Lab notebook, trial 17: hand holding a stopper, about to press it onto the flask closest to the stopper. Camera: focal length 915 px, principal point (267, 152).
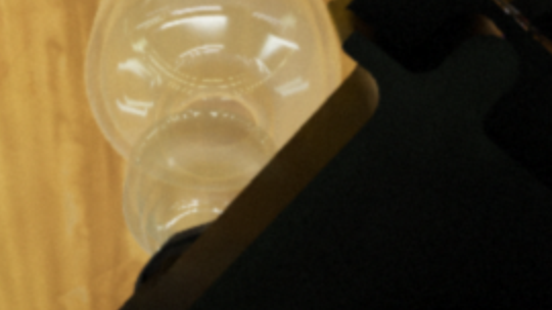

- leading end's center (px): (205, 178)
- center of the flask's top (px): (215, 135)
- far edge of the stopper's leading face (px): (206, 246)
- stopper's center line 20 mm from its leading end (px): (205, 220)
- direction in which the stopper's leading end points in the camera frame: [-0.06, -0.44, 0.90]
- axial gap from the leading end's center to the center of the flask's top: 20.9 mm
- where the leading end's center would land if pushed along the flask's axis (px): (205, 133)
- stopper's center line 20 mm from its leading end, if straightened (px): (205, 228)
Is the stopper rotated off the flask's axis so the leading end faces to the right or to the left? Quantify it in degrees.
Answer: 0 degrees
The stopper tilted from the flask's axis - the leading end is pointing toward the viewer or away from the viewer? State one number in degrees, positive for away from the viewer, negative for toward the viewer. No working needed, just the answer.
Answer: 7
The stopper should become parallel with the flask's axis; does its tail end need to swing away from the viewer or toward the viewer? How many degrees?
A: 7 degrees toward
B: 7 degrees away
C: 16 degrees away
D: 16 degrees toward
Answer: B
